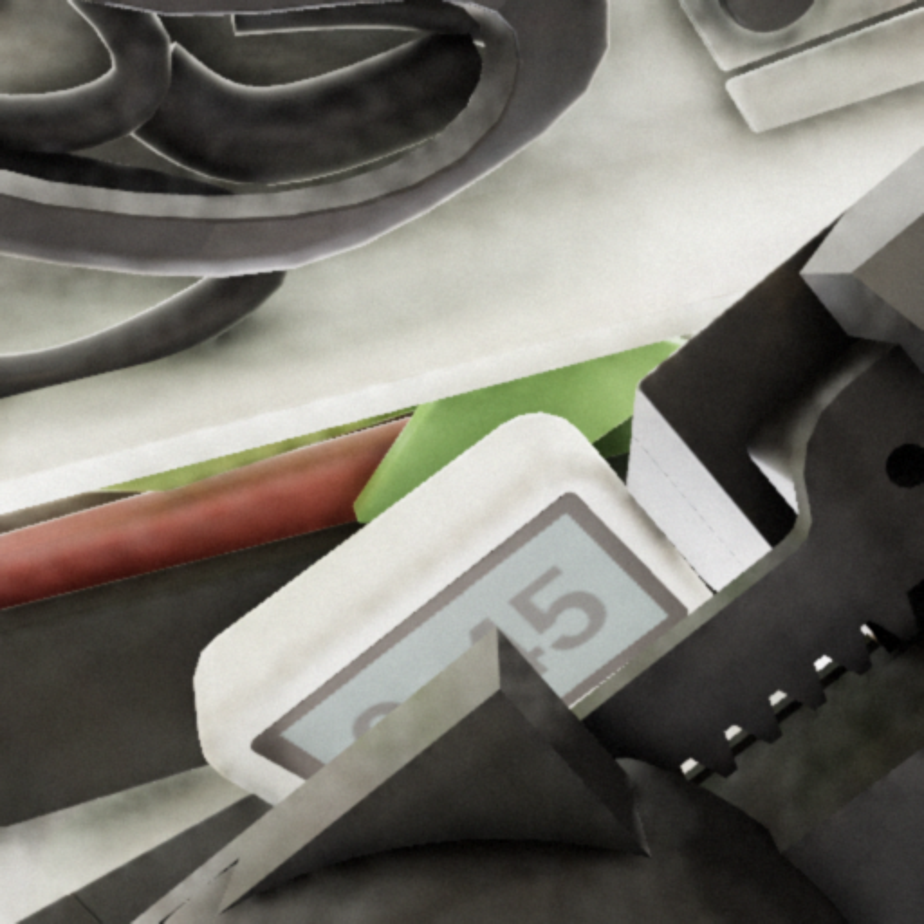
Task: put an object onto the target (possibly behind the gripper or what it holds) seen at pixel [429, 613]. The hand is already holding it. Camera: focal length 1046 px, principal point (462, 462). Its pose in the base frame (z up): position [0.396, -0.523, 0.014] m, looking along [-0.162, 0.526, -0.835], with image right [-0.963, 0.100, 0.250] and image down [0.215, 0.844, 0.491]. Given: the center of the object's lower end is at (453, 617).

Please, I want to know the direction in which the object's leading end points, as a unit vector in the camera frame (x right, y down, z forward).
[-0.27, -0.45, 0.85]
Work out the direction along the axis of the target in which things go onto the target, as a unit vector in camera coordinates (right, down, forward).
[-0.25, -0.49, 0.83]
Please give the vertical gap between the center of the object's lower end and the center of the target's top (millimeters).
20 mm
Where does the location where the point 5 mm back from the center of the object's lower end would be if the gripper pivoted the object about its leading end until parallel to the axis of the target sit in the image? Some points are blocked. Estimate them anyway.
(460, 636)
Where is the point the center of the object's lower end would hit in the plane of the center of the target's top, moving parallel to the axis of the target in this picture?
(426, 550)
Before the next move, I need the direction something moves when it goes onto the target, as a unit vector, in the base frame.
[0.00, 0.00, -1.00]
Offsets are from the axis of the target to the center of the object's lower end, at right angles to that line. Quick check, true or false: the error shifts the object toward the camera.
True
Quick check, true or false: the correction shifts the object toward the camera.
False
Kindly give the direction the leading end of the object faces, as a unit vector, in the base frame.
[0.02, 0.04, -1.00]
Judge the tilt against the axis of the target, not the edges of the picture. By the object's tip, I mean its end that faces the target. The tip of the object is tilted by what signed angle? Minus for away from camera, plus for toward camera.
-2°
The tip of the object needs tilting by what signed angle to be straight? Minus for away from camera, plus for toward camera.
+2°
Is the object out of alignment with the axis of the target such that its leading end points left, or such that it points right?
Left
